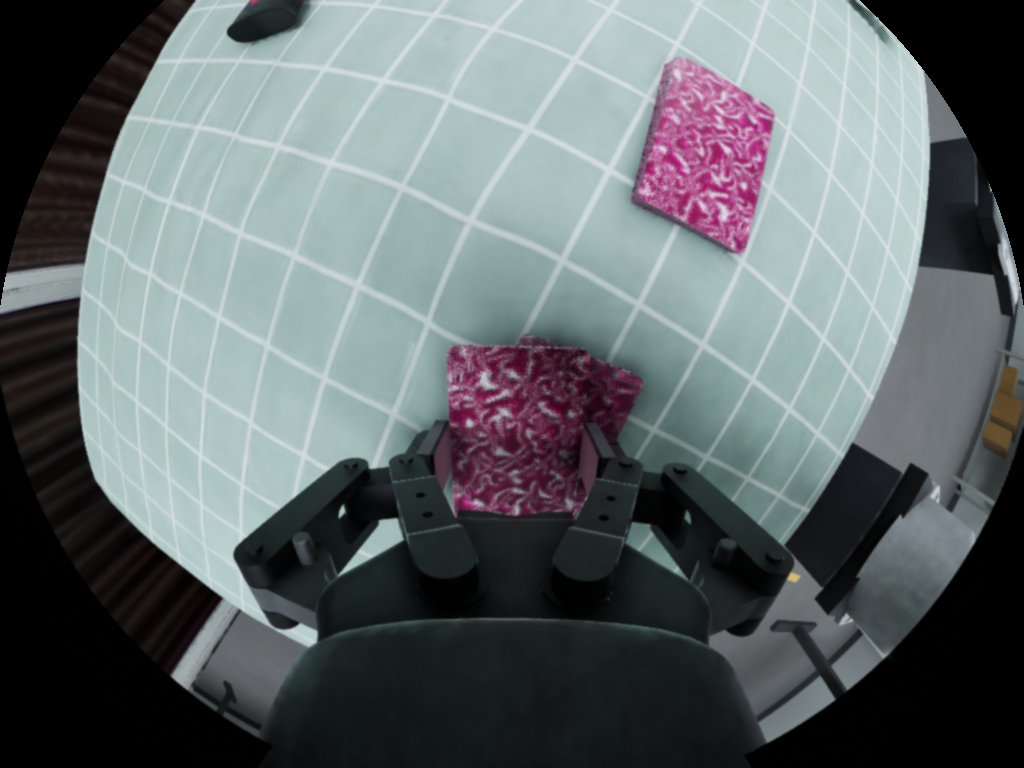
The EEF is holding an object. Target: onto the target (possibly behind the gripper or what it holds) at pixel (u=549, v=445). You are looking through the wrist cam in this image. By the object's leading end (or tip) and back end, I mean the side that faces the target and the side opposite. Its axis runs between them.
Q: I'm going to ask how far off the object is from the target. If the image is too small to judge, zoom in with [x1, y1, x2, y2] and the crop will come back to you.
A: [310, 180, 730, 600]
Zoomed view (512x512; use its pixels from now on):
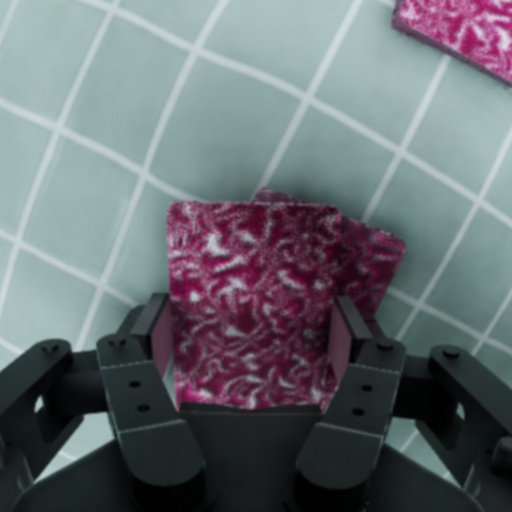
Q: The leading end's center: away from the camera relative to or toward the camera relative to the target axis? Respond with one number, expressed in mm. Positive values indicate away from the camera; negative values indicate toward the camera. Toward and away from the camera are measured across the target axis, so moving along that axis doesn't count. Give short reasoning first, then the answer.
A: Leading end at (250, 322), target at (291, 323)
Gap along the axis ≈ 3.2 mm
Pushed straight on, it lands at (250, 318)
Its miss has a component of 12.0 px toward the camera
Scale that way ≈ 2.41 px/mm
Offset = 12.0 / 2.41 = 5.0 mm
So: -5.0
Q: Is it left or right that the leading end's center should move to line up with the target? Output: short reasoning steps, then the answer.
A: Leading end at (250, 322), target at (291, 323)
Gap along the axis ≈ 3.2 mm
Pushed straight on, it lands at (250, 318)
Its miss has a component of 40.2 px left
Scale that way ≈ 2.68 px/mm
Offset = 40.2 / 2.68 = 15.0 mm
So: Right
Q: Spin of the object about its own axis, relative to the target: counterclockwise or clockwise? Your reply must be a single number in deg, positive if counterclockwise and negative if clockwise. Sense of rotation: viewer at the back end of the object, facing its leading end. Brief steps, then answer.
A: Across its leading end, its midline runs from (171, 320) to (329, 322)
Matched to the target, that would run from (174, 296) to (323, 345)
So it's rolled about 19° counterclockwise
So: 19
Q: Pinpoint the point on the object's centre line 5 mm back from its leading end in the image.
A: (250, 328)
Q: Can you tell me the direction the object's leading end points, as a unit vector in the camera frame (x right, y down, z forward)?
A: [0.01, -0.27, 0.96]
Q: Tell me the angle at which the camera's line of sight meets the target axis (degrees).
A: 26°
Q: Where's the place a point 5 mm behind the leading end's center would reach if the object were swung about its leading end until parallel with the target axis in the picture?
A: (250, 327)
